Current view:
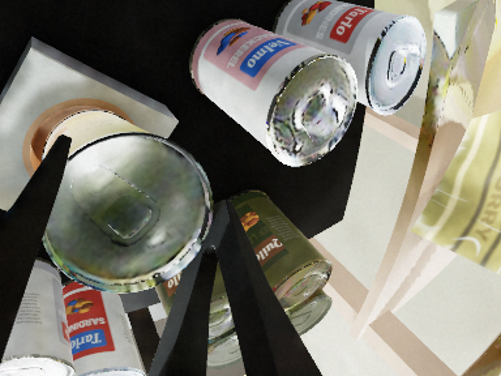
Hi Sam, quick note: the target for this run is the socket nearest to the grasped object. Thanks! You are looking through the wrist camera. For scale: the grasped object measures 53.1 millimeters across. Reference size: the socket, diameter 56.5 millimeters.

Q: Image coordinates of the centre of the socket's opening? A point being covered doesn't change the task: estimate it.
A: (82, 153)

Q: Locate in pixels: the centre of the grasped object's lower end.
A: (93, 159)

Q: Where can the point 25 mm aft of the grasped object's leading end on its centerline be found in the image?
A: (100, 171)

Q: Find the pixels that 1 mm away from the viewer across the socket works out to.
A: 1.6

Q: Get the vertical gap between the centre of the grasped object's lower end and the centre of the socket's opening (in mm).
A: 10.2 mm

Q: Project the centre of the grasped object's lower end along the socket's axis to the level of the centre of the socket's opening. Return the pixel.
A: (90, 150)

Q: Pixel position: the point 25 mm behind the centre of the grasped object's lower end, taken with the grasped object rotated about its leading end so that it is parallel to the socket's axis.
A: (102, 187)

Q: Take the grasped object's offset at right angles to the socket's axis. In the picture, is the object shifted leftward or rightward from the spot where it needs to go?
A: It's shifted rightward.

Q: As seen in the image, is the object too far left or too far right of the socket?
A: Too far right

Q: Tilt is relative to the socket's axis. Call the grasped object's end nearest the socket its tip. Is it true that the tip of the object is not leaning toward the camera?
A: Yes
